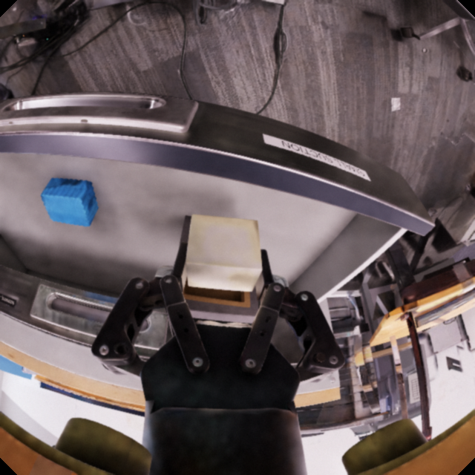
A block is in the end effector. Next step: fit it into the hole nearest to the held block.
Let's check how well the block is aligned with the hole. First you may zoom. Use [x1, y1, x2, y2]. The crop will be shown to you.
[150, 240, 250, 340]
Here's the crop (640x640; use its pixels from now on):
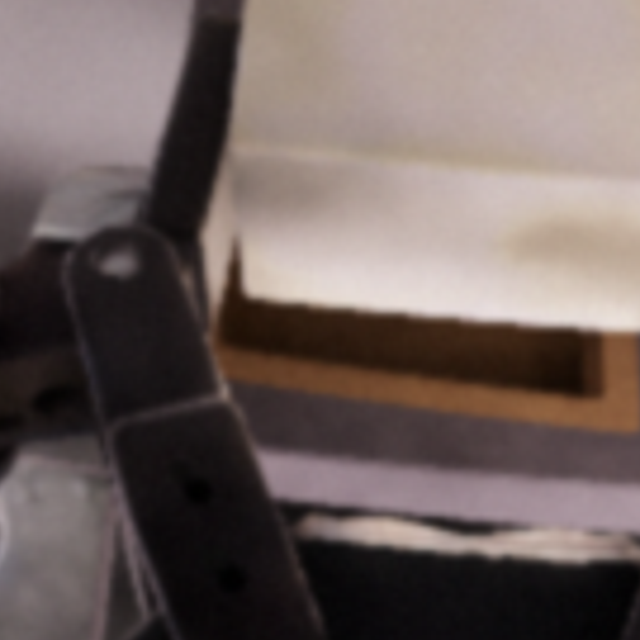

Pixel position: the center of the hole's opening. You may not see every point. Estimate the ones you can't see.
(420, 229)

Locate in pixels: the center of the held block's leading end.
(453, 167)

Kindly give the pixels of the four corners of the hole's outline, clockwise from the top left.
(252, 66), (599, 121), (604, 399), (212, 351)

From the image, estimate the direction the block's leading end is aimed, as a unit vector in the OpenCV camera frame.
[-0.15, 0.58, 0.80]

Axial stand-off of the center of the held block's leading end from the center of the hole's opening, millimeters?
23.1 mm

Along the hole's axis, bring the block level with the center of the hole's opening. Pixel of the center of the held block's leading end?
(421, 244)

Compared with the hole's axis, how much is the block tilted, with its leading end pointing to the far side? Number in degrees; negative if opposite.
5

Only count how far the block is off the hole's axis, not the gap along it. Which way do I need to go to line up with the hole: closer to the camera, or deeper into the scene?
Deeper into the scene.

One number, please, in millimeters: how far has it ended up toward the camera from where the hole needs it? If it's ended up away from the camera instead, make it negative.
+2.3 mm

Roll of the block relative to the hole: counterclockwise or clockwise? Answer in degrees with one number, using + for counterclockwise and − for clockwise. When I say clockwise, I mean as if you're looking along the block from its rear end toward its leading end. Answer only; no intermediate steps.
1

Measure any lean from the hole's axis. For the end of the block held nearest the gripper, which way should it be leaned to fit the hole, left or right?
right
